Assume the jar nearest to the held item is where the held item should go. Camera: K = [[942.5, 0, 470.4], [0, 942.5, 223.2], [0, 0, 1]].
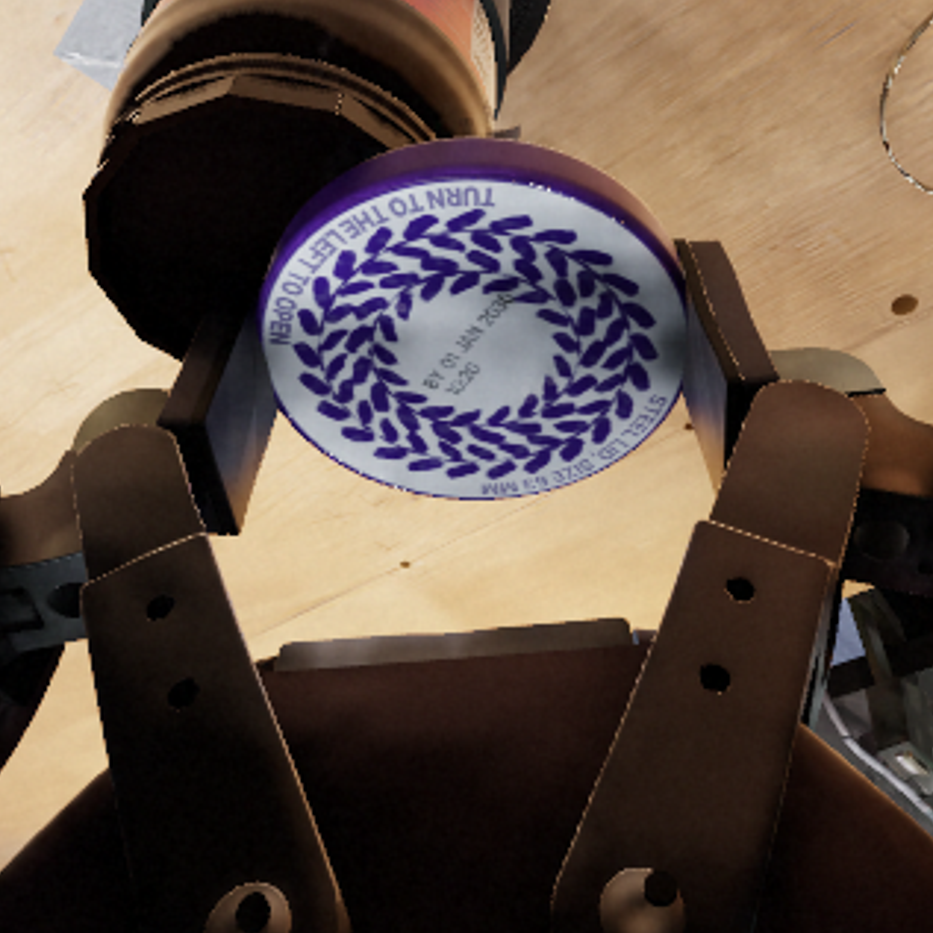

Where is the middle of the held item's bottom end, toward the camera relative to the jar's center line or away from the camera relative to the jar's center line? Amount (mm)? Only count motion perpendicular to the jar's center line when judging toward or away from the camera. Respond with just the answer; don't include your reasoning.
away, 1 mm
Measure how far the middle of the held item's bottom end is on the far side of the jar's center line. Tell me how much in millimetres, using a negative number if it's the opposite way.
1
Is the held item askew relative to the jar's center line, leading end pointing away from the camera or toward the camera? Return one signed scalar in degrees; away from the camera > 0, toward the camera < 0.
1.2
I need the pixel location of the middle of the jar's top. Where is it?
(271, 262)
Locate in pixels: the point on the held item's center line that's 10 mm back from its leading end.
(474, 359)
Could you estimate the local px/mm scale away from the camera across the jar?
4.9
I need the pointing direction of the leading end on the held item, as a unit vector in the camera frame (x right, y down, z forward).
[0.01, -0.57, 0.82]
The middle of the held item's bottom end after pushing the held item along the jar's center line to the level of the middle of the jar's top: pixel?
(475, 296)
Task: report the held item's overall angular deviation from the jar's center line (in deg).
1.2°
